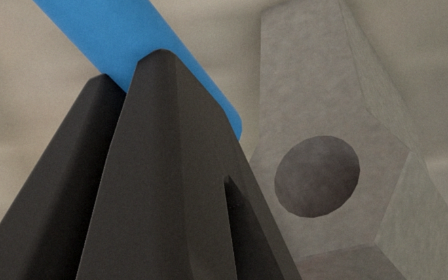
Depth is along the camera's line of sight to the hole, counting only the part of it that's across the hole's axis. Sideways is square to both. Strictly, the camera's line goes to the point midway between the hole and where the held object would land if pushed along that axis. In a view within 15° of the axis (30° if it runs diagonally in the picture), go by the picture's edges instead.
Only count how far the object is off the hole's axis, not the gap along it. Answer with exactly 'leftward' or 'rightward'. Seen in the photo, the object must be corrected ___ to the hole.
rightward

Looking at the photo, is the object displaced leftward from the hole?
Yes

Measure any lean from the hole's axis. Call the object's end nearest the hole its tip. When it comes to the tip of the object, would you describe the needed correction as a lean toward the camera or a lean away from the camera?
Toward

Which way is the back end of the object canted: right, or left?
It's canted right.

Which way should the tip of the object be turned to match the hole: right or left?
Right

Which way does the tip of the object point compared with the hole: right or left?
Left
